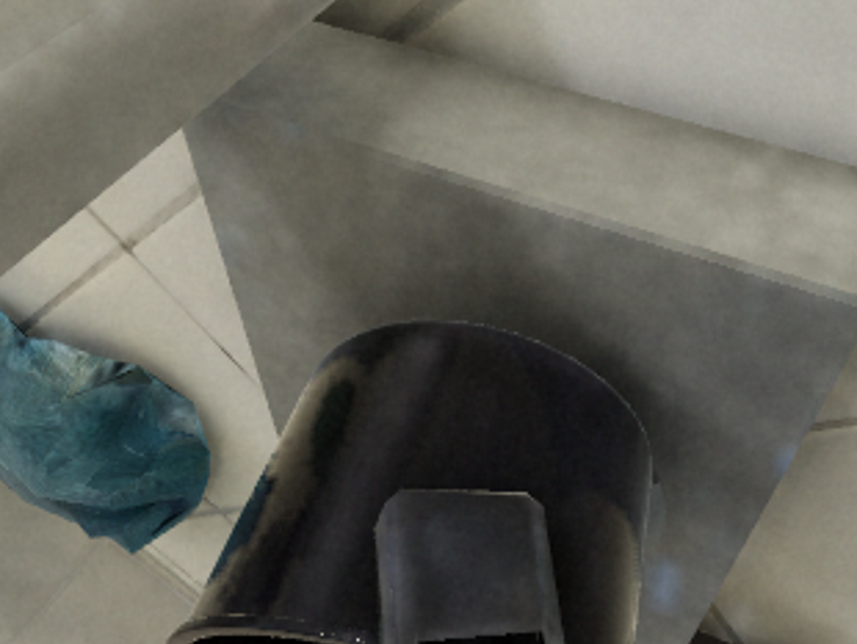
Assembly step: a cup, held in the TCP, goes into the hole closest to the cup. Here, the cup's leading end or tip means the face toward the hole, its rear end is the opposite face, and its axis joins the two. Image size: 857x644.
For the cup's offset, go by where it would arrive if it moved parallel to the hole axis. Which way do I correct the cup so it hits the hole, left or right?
right
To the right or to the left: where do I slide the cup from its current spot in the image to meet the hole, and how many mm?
To the right, 8 mm
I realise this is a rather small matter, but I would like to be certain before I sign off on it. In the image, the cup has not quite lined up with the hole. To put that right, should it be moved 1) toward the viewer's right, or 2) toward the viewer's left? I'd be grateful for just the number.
1
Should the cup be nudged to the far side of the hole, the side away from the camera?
Yes
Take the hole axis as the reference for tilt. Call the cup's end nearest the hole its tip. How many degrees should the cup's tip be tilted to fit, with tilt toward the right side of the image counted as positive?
12.6°
